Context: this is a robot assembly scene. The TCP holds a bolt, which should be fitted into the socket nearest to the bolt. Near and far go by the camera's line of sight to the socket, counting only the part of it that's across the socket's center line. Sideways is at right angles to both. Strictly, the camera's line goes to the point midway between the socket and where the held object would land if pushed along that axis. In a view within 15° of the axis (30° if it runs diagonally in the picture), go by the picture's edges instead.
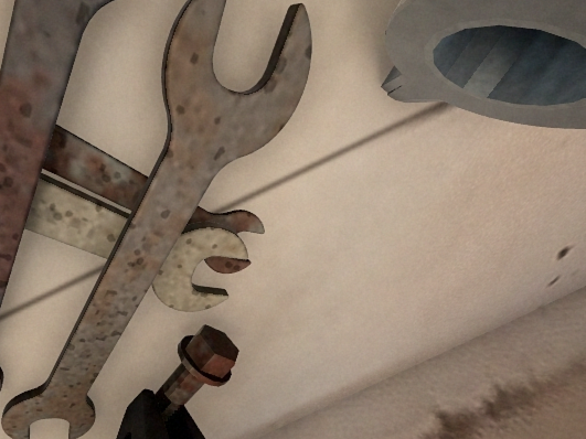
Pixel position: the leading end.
[220, 342]
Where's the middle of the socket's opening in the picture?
[507, 70]
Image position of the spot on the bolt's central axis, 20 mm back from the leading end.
[183, 383]
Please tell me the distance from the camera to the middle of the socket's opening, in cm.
8.4 cm
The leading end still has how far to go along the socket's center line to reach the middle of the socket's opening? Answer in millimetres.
73 mm
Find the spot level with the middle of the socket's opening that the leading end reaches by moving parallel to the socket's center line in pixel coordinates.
[399, 63]
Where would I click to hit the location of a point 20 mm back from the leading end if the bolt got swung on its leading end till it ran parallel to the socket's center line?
[190, 388]
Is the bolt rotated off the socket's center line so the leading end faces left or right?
right
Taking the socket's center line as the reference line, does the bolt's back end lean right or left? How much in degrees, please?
8° left
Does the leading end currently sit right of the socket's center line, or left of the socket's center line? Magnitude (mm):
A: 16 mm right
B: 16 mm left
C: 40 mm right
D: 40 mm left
B
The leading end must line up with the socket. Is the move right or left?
right
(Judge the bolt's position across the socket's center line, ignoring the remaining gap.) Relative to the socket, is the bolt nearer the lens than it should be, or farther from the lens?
Farther
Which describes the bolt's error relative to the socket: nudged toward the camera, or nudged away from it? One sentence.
It's nudged away from the camera.
